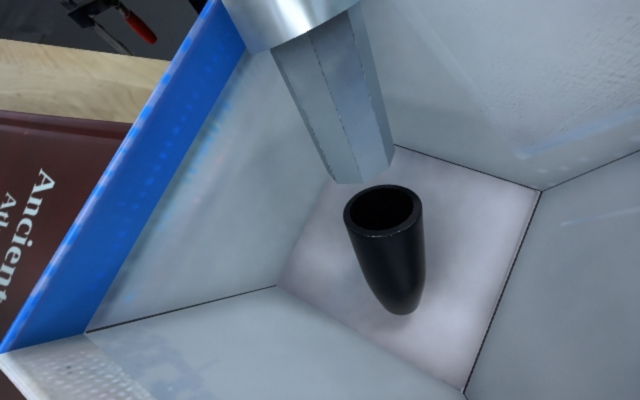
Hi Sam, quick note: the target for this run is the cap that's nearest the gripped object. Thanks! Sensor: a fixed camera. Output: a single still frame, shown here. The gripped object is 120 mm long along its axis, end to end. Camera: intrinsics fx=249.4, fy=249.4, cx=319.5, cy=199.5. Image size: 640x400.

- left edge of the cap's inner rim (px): [349, 213]
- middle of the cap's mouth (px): [380, 207]
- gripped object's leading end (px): [360, 161]
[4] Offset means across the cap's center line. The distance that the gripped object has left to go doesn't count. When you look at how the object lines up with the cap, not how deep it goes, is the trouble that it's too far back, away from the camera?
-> No
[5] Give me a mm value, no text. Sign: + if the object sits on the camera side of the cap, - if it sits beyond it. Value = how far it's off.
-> 3
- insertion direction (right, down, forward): [0.30, 0.76, 0.58]
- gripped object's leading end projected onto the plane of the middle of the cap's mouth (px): [373, 215]
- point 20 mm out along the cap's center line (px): [366, 145]
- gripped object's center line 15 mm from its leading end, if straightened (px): [344, 98]
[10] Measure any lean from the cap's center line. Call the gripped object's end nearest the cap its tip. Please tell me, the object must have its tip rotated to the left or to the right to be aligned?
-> To the left.
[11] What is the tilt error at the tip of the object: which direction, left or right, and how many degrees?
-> Right, 5°
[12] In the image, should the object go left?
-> No
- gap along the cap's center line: 18 mm
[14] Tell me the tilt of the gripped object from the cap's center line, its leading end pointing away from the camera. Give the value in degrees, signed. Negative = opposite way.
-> 4
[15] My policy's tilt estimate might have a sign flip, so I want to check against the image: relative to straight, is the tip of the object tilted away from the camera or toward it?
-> The tip is tilted away from the camera.
